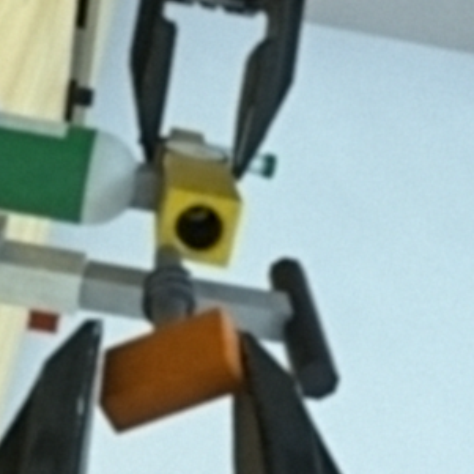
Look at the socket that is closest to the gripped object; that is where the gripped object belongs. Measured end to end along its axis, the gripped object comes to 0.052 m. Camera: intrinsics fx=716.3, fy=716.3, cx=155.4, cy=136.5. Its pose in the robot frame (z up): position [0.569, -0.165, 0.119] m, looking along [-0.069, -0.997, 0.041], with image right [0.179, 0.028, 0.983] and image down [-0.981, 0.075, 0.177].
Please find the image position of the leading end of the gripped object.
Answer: (167, 247)

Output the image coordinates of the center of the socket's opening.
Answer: (199, 229)

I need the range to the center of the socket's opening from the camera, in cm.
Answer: 19.1 cm

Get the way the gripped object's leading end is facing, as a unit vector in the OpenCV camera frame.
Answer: [0.01, -0.38, 0.93]

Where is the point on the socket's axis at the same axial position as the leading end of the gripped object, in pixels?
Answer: (202, 246)

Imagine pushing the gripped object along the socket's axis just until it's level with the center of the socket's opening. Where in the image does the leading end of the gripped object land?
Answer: (167, 229)

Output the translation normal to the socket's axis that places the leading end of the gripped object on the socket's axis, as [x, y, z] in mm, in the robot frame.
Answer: [1.6, 0.3, 8.2]

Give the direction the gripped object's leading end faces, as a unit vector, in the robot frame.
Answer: [0.31, -0.95, -0.02]

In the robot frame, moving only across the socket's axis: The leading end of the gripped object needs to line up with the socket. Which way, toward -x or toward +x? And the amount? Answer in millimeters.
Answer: +x, 1.6 mm

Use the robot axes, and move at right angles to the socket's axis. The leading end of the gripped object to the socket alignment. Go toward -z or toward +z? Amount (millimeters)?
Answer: +z, 8.2 mm

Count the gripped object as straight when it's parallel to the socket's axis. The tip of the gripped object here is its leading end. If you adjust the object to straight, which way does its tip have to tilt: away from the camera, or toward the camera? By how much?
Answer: Away from the camera, 11 degrees

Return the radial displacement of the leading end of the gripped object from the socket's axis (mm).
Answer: 8.4 mm
